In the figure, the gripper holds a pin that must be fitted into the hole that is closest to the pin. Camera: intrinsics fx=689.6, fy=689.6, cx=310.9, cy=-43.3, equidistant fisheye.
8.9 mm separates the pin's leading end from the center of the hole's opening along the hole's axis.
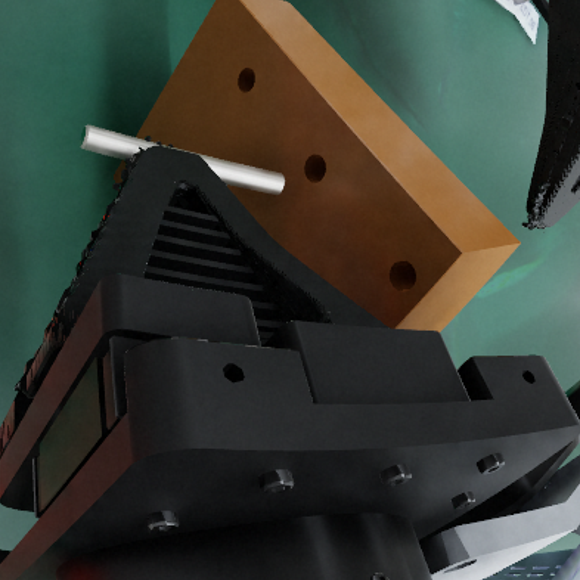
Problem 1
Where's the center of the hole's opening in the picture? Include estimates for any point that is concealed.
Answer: [315, 168]
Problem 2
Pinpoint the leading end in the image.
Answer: [280, 184]
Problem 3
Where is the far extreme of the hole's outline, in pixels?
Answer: [304, 168]
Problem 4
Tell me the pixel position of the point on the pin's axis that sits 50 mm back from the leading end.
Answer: [102, 141]
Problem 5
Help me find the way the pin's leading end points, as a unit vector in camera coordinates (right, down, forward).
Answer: [0.84, 0.33, 0.43]
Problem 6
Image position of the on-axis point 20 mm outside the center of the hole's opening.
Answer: [262, 164]
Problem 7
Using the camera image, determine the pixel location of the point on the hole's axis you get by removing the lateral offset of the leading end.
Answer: [292, 166]
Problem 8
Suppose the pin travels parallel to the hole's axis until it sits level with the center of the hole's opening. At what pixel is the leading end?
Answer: [302, 185]
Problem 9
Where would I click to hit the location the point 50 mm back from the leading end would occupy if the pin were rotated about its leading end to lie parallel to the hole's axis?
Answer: [121, 172]
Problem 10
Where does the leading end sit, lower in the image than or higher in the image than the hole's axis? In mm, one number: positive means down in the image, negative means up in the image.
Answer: 5.0
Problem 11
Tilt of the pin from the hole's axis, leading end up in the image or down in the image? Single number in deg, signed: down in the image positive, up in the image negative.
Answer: 8
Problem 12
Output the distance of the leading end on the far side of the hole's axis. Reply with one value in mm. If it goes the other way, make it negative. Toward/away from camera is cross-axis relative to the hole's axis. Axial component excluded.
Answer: 4.2
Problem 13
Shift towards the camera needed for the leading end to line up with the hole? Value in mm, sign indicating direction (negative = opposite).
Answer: 4.2
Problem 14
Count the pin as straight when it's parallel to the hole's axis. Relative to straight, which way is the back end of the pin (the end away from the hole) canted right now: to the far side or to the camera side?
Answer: Far side
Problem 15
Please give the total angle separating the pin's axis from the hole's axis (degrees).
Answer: 18°
